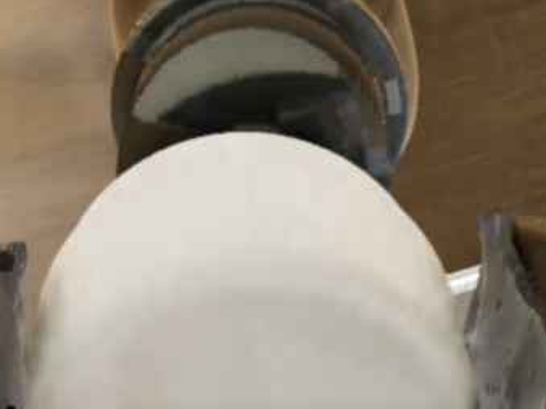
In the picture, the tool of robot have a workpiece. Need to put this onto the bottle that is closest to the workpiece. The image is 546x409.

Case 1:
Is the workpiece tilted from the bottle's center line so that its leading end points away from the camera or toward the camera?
away
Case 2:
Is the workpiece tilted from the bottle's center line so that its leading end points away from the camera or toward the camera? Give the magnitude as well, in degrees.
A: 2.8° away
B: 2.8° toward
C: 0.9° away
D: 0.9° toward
A
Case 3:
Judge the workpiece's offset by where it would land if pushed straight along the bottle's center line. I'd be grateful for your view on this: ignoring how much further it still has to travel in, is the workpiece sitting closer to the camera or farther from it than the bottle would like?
farther
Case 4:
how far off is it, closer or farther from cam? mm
farther, 3.8 mm
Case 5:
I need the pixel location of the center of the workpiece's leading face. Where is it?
(243, 307)
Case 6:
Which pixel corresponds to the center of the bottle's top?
(252, 175)
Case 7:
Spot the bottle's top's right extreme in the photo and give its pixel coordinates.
(391, 188)
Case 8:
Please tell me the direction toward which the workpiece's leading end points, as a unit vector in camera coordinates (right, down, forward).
[-0.01, -0.21, 0.98]
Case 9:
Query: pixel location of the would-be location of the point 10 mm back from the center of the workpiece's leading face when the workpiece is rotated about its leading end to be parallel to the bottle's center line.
(237, 381)
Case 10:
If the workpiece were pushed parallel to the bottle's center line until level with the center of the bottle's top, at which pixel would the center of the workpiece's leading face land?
(251, 216)
